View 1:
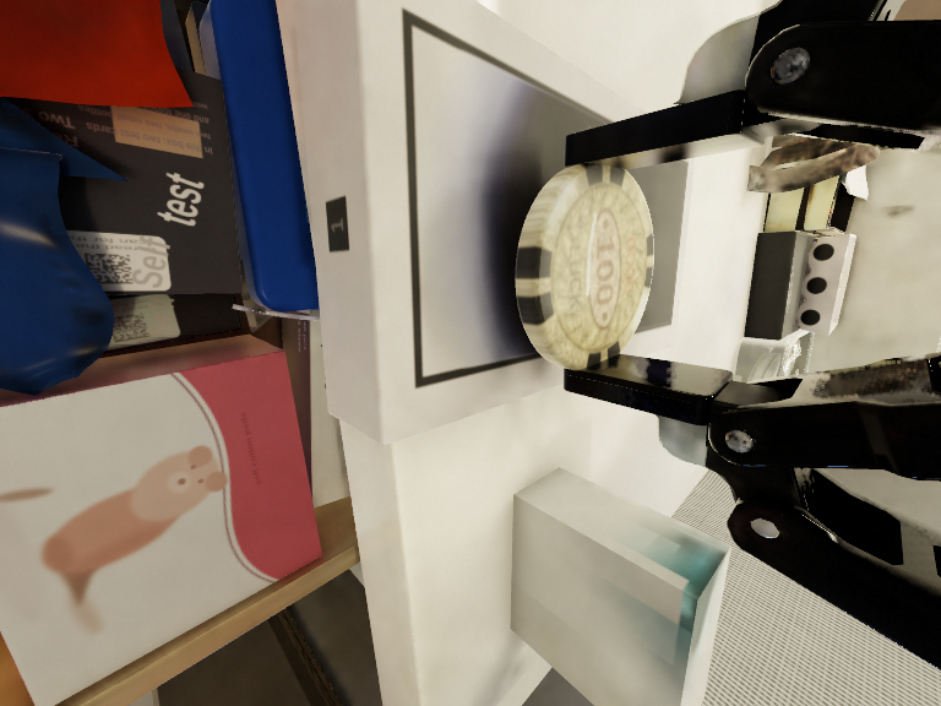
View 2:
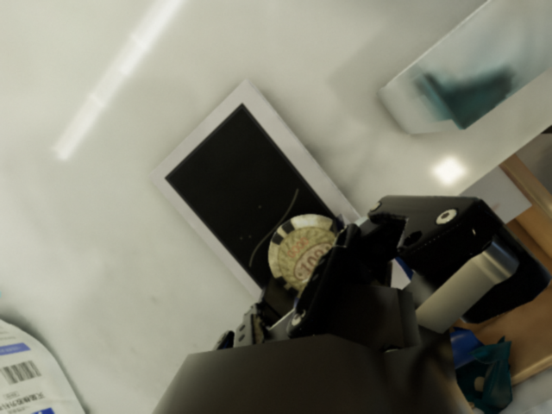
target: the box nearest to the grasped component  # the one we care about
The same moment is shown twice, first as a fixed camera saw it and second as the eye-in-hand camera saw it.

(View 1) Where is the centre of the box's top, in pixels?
(597, 240)

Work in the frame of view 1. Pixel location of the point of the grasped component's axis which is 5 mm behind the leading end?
(599, 271)

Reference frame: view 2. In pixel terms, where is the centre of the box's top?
(277, 229)

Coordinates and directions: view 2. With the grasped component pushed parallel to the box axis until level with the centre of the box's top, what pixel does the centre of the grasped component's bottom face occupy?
(313, 250)

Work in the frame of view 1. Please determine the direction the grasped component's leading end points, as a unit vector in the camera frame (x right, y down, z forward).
[-0.65, -0.17, 0.74]

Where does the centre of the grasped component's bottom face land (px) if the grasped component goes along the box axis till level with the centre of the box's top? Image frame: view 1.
(550, 271)

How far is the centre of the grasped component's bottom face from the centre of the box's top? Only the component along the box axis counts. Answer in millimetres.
11 mm

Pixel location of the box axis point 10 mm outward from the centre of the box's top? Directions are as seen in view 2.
(275, 234)

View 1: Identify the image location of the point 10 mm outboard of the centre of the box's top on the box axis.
(624, 239)

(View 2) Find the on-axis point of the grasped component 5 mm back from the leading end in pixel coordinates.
(313, 260)

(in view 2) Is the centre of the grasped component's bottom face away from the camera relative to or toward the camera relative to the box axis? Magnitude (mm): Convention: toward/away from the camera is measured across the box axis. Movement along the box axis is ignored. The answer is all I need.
Away, 9 mm

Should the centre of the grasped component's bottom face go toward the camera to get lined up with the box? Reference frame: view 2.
Yes

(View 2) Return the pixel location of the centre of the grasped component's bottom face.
(313, 256)

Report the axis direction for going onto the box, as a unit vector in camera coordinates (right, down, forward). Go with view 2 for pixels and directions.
[0.14, -0.23, 0.96]

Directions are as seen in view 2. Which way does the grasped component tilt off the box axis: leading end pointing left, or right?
Left

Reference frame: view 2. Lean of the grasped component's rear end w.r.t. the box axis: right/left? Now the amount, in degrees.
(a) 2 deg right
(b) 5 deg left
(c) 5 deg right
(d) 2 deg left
a

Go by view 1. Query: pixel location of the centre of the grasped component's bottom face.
(584, 271)

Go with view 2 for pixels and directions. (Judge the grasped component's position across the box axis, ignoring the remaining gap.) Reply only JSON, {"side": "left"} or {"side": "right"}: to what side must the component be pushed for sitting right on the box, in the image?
{"side": "left"}

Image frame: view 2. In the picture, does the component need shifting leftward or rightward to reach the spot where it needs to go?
It needs shifting leftward.

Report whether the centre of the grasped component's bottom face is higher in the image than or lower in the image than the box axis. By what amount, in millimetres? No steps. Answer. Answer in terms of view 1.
Lower, 9 mm

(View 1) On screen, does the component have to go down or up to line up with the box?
Up
